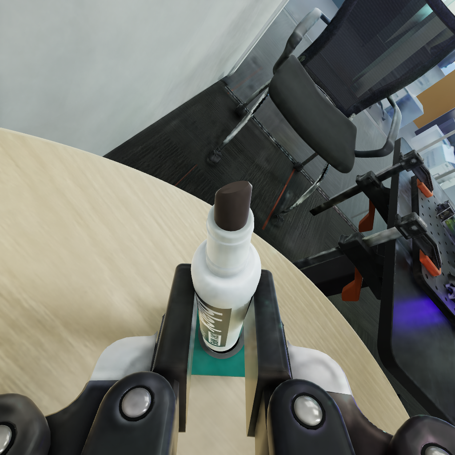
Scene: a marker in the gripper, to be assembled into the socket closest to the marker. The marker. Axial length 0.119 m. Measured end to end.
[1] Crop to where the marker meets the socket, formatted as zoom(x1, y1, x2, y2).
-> zoom(180, 270, 280, 370)
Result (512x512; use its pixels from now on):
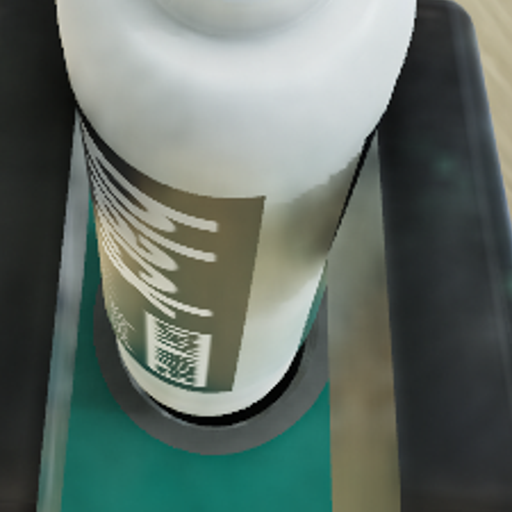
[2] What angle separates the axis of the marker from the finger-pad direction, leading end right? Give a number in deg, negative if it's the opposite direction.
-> 1
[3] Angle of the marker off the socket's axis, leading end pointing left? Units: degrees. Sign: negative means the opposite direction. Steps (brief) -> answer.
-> Leading end at (208, 316)
50 mm back along its center line: (221, 187)
If it were straight, that would be at (209, 276)
The difference has a component of 12.1 px right
At about 14.52 px/mm, that's 12.1 / 14.52 = 0.8 mm
Its tail end leans asin(0.8 / 50) = 1° that way, so its leading end points left
Answer: 1
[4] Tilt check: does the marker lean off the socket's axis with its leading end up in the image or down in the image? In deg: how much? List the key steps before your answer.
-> Leading end at (208, 316)
50 mm back along its center line: (221, 187)
If it were straight, that would be at (209, 276)
The difference has a component of 89.9 px up in the image
At about 15.12 px/mm, that's 89.9 / 15.12 = 5.9 mm
Its tail end leans asin(5.9 / 50) = 7° that way, so its leading end points down in the image
Answer: 7° down
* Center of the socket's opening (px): (217, 319)
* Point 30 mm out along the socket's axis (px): (219, 299)
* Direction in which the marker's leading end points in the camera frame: [-0.04, 0.50, 0.86]
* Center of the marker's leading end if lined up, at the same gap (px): (217, 318)
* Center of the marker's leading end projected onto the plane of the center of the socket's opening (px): (208, 317)
